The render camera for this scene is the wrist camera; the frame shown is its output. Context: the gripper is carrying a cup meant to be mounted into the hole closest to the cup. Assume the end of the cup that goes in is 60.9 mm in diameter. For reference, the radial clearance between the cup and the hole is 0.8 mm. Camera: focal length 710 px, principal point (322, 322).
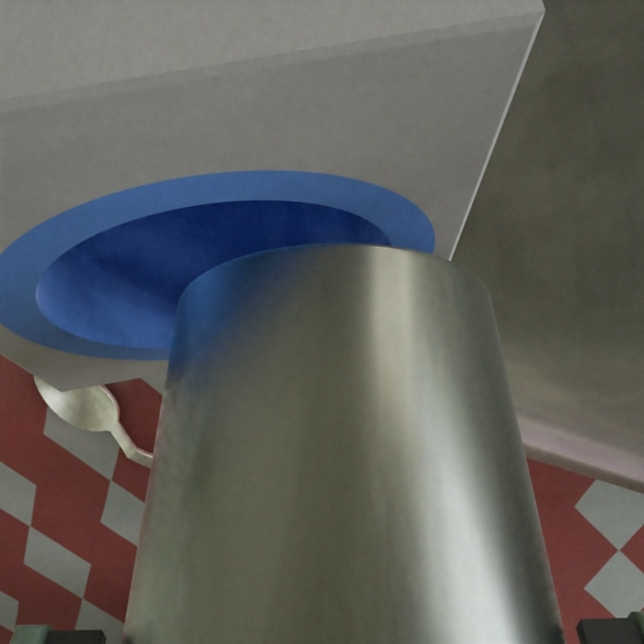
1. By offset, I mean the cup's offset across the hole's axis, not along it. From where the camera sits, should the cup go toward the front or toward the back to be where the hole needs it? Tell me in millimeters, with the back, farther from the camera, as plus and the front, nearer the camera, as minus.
+1 mm

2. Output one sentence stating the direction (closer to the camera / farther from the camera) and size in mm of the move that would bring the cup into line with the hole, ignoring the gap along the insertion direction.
Move it 1 mm farther from the camera.

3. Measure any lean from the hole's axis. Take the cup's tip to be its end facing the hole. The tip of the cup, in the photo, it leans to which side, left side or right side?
right

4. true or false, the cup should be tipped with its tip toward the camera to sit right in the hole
true

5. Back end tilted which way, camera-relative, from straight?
Toward the camera.

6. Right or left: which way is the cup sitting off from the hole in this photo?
right
